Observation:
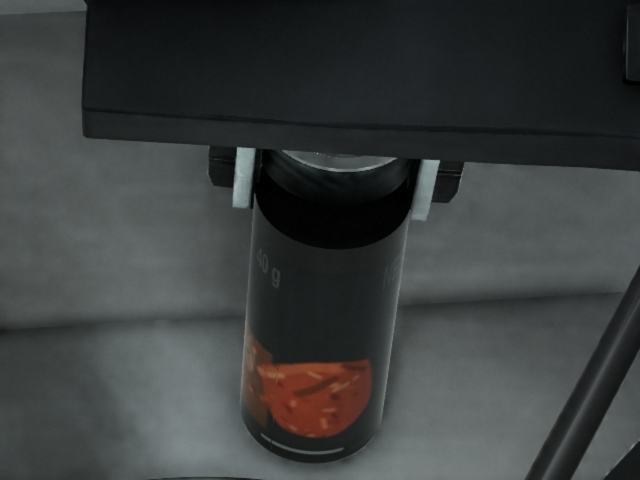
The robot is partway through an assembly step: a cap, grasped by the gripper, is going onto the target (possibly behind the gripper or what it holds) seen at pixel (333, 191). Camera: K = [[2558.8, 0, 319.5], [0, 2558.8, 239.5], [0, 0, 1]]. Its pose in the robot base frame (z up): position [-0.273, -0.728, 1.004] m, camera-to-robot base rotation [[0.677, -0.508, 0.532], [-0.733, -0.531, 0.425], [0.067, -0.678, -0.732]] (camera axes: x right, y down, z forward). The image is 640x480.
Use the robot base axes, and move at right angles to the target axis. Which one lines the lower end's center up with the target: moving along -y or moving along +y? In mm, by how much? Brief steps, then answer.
Move right ≈ 0.5 mm, along [0.62, -0.78, 0.00]
Move to the far side ≈ -11.6 mm, along [0.78, 0.62, 0.00]
y: 0.5 × -0.78 + -11.6 × 0.62 = -7.6 mm
Answer: 7.6 mm -y

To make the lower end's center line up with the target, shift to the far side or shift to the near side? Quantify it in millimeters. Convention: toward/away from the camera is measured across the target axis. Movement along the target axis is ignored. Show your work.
Lower end at (335, 149), target at (333, 191)
Gap along the axis ≈ 3.5 mm
Pushed straight on, it lands at (334, 159)
Its miss has a component of 32.3 px to the far side
Scale that way ≈ 2.79 px/mm
Offset = 32.3 / 2.79 = 11.6 mm
Answer: 11.6 mm to the near side

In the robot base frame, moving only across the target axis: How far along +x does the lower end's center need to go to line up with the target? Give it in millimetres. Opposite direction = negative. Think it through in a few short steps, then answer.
Move right ≈ 0.5 mm, along [0.62, -0.78, 0.00]
Move to the far side ≈ -11.6 mm, along [0.78, 0.62, 0.00]
x: 0.5 × 0.62 + -11.6 × 0.78 = -8.7 mm
Answer: -8.7

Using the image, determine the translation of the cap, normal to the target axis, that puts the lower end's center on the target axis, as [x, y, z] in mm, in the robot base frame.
[-8.8, -7.6, 0.0]

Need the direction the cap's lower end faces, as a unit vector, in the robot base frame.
[-0.01, 0.00, -1.00]

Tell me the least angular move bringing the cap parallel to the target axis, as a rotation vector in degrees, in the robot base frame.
[0, -1, 0]

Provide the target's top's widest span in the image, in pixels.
158

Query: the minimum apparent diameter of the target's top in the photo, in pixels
113

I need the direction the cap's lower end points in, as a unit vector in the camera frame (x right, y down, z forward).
[-0.08, 0.68, 0.73]

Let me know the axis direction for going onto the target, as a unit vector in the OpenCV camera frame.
[-0.07, 0.68, 0.73]

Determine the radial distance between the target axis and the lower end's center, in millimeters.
11.6
